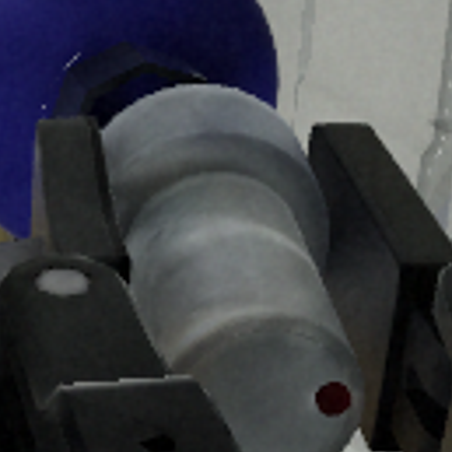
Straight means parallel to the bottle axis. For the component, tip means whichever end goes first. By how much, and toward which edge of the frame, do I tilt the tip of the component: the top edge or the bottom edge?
5° toward the bottom edge
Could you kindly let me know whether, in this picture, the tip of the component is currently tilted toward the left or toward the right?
The tip is tilted toward the right.
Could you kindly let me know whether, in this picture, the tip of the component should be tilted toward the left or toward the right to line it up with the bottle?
The tip should be tilted toward the left.
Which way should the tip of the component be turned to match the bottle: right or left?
Left
